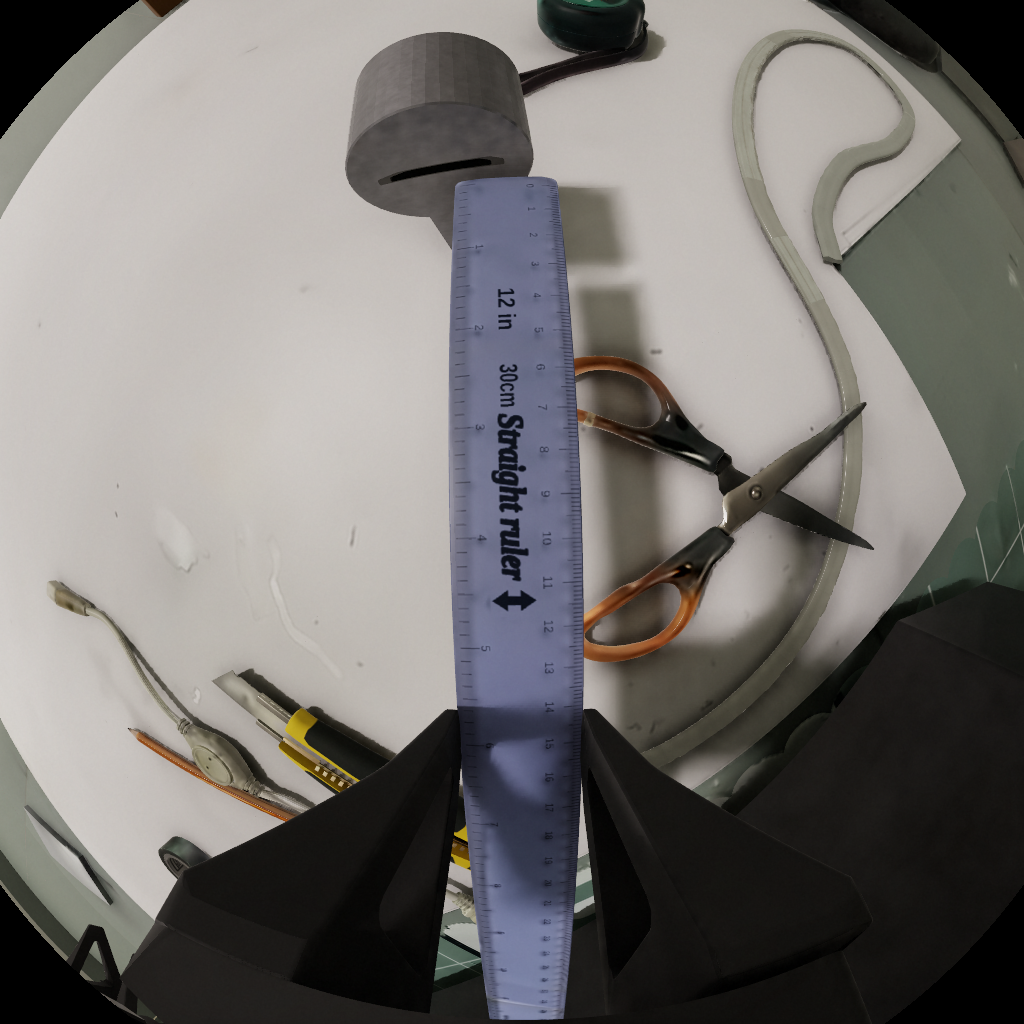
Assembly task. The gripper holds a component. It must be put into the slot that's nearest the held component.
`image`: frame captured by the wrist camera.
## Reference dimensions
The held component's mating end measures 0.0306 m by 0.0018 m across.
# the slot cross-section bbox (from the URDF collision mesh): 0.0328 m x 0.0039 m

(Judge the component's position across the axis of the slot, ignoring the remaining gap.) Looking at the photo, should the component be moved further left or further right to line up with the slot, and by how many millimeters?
Further left, 20 mm
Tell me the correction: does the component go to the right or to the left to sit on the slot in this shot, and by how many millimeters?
To the left, 20 millimeters
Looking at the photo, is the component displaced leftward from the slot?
No
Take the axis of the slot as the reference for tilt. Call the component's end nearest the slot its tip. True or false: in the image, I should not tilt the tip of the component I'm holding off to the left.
False
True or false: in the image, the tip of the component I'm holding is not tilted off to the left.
True
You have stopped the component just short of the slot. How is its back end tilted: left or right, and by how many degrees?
Left, 4°
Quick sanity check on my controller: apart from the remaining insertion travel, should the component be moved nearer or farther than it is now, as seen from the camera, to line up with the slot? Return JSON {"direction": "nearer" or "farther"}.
{"direction": "farther"}
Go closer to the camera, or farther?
Farther.
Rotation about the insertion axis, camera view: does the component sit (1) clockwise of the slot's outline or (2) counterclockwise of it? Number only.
1
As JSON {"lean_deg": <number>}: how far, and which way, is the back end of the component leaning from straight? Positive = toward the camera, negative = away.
{"lean_deg": 6}
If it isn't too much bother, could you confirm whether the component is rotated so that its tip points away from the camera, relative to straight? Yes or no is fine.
Yes
